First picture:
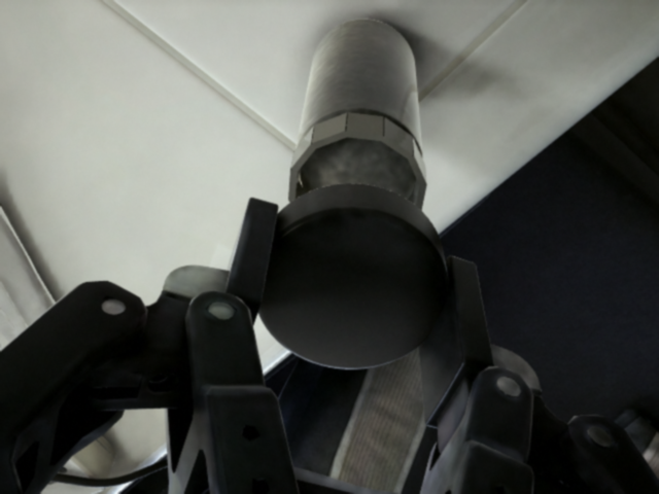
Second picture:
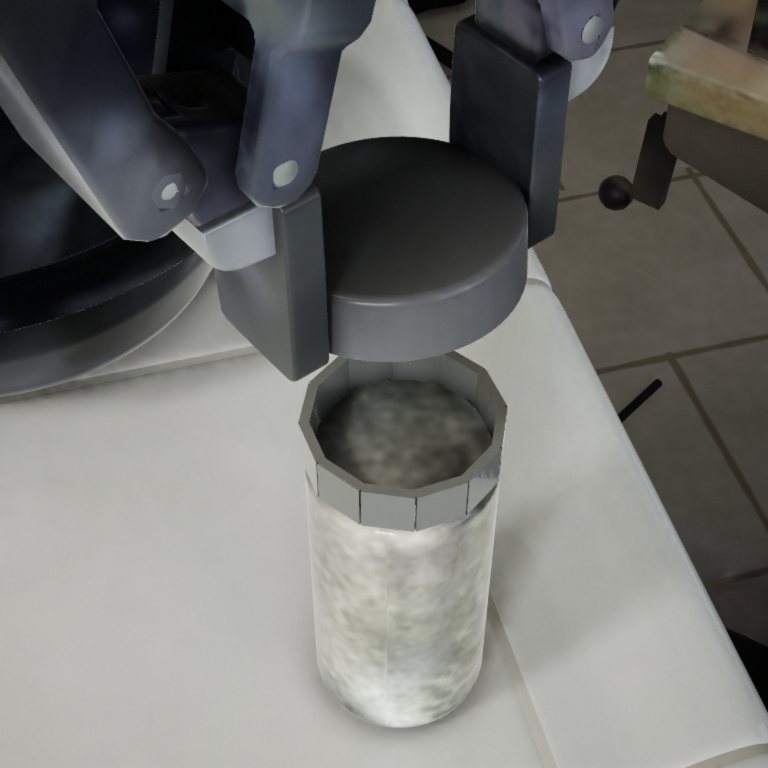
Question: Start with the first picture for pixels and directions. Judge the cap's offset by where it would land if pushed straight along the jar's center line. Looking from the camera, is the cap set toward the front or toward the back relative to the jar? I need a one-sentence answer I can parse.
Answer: It is set toward the front.

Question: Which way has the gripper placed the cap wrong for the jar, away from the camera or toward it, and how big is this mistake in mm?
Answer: Toward the camera, 2 mm.

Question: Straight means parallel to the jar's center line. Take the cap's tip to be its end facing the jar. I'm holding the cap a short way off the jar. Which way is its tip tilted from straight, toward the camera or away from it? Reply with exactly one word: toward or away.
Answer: away
